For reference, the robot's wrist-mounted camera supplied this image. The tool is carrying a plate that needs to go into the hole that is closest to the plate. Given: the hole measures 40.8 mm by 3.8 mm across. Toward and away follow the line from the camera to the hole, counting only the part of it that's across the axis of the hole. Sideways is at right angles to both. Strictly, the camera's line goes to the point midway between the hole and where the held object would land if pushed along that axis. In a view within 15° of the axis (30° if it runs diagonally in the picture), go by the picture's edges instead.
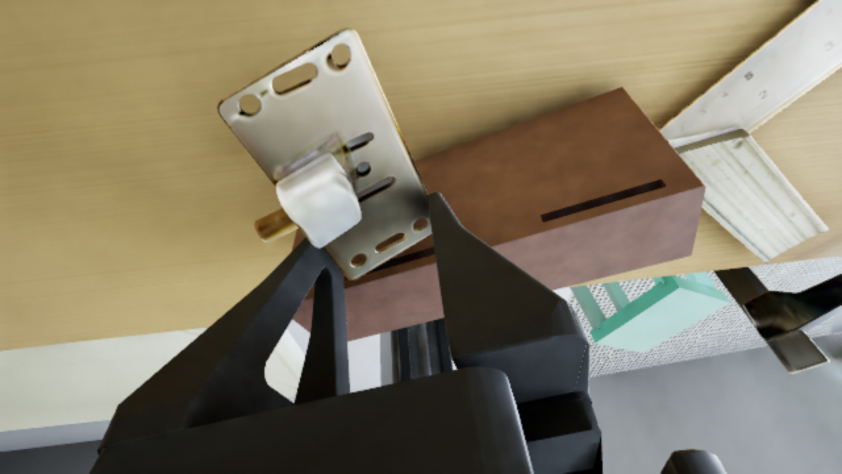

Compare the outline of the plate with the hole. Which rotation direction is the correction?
Clockwise

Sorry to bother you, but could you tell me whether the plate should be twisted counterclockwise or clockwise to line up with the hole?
Clockwise

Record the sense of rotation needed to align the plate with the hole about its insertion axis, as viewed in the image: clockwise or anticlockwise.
clockwise

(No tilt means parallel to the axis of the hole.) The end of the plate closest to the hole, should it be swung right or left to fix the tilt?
It should be swung right.

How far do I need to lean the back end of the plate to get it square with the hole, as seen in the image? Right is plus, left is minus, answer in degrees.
-4°

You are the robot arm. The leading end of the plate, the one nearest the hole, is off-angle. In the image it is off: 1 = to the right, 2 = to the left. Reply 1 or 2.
2

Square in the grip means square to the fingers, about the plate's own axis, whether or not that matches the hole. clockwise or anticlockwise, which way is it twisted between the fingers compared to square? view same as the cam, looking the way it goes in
anticlockwise

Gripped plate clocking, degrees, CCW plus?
+20°

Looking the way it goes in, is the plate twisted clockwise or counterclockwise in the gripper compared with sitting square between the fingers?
It's twisted counterclockwise in the gripper.

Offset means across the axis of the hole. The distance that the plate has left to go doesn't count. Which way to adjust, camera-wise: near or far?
Far.

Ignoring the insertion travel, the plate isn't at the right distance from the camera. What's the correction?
Move it farther from the camera.

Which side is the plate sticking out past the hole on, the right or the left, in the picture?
right

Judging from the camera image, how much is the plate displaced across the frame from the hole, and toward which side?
3 mm toward the right

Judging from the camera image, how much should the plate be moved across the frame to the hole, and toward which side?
3 mm toward the left
